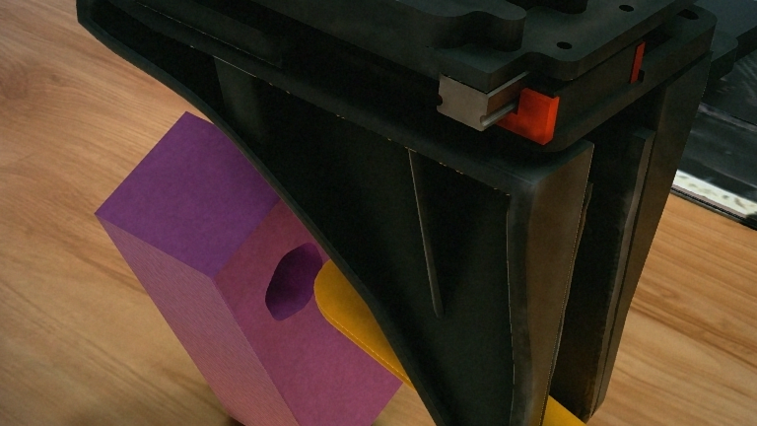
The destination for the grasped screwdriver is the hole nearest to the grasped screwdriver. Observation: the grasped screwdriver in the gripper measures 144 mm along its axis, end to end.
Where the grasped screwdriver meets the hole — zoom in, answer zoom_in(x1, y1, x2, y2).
zoom_in(150, 110, 450, 410)
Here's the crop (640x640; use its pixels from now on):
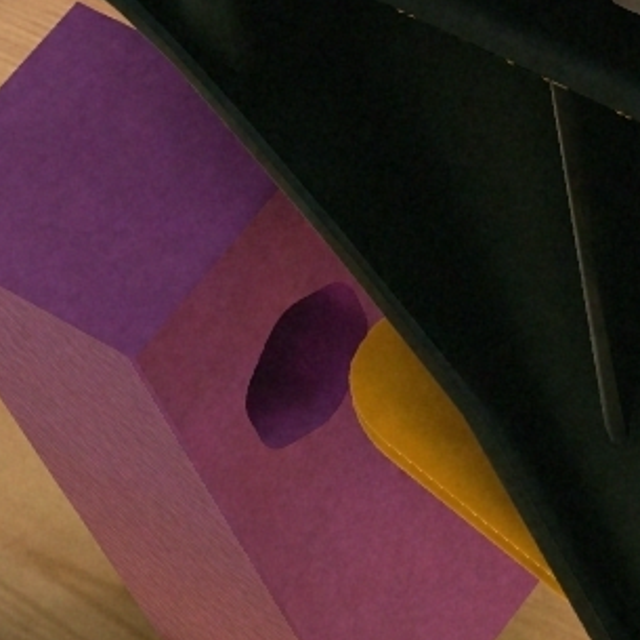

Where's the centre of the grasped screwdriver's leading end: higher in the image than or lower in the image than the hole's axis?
higher

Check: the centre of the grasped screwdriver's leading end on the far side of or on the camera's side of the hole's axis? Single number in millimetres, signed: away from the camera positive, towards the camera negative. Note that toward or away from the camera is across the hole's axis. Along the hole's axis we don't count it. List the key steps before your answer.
Leading end at (373, 337), hole at (308, 365)
Gap along the axis ≈ 12.2 mm
Pushed straight in, it lands at (282, 290)
Its miss has a component of 57.8 px towards the camera
Scale that way ≈ 5.35 px/mm
Offset = 57.8 / 5.35 = 10.8 mm
=> -10.8

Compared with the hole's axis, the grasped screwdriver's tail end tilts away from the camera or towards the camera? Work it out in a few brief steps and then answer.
If it were straight, the grasped screwdriver would be seen about 58° from end-on
It's seen about 71° from end-on
Its tail end leans 71 - 58 = 13° away from the camera, so its leading end points towards the camera
=> away

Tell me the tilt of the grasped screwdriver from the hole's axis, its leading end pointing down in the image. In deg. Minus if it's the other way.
-10

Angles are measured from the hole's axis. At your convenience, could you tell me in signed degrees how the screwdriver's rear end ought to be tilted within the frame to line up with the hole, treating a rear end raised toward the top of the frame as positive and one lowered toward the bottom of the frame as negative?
+10°
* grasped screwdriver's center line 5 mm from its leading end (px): (410, 367)
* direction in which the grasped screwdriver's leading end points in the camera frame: [-0.75, -0.57, 0.33]
